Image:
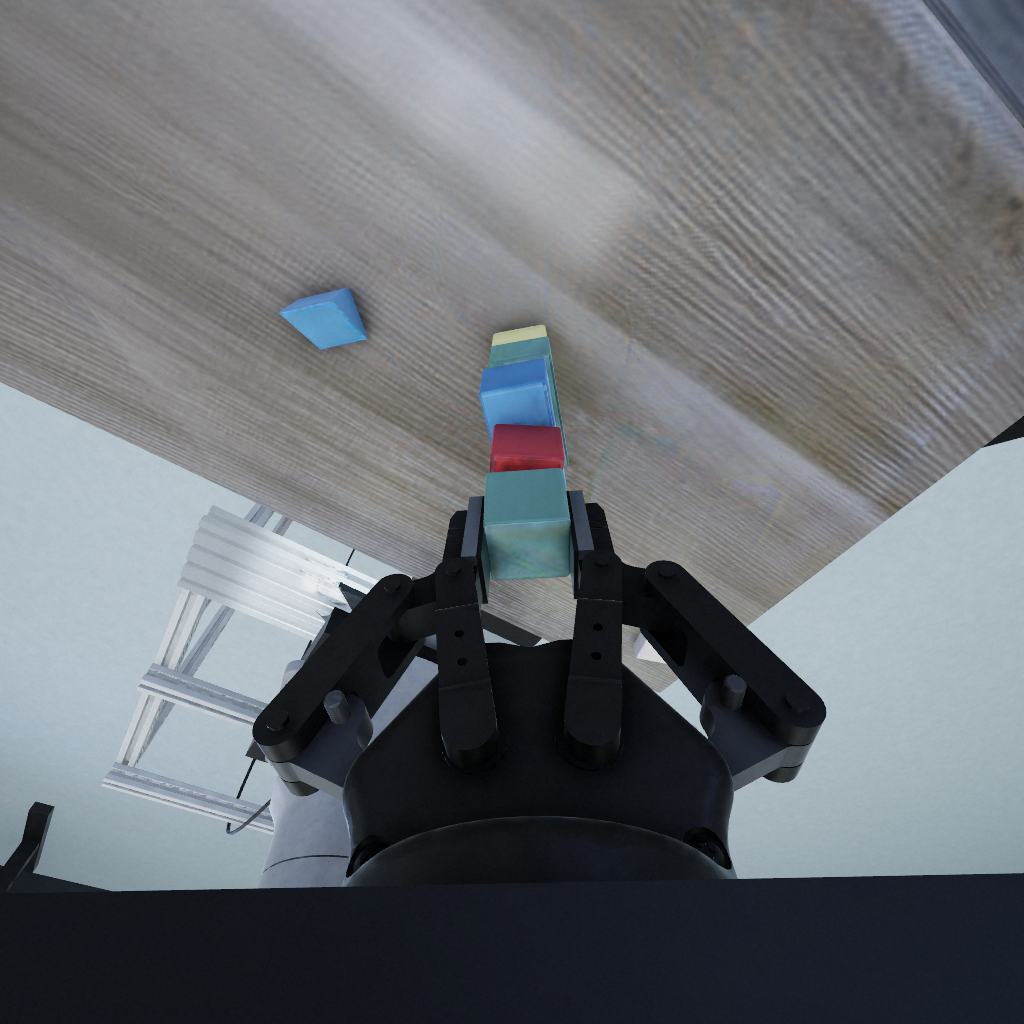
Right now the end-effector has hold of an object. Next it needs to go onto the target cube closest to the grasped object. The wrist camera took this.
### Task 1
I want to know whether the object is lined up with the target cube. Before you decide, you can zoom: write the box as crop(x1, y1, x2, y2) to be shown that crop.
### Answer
crop(430, 410, 620, 600)
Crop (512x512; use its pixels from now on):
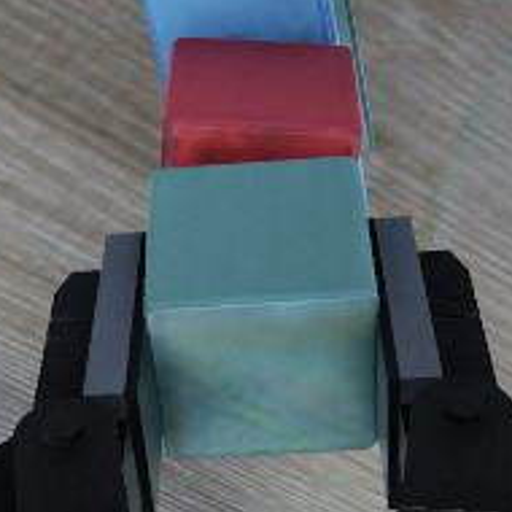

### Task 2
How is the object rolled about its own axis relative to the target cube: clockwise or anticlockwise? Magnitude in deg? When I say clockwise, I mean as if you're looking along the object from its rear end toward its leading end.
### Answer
anticlockwise, 7°

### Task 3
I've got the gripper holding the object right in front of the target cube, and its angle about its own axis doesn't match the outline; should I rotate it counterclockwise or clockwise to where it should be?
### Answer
Rotate it 7° clockwise.

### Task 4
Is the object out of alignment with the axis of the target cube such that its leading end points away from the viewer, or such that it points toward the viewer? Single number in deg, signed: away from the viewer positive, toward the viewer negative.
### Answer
-9

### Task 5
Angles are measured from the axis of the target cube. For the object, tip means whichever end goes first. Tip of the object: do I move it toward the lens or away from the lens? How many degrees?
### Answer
Away from the lens, 9°

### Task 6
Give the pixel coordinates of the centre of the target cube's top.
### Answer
(256, 210)

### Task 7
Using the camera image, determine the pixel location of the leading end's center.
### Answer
(258, 240)

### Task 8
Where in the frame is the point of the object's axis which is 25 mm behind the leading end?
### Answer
(263, 365)

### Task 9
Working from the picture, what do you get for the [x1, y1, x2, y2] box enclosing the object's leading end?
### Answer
[147, 151, 360, 319]

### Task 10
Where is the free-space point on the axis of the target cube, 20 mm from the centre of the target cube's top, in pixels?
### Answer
(256, 286)

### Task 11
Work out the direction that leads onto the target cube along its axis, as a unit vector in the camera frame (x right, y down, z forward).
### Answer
[0.02, -0.56, 0.83]

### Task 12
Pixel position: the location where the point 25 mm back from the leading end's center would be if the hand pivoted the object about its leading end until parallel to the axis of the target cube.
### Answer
(259, 343)

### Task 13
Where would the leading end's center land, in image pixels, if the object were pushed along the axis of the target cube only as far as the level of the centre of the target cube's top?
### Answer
(258, 212)
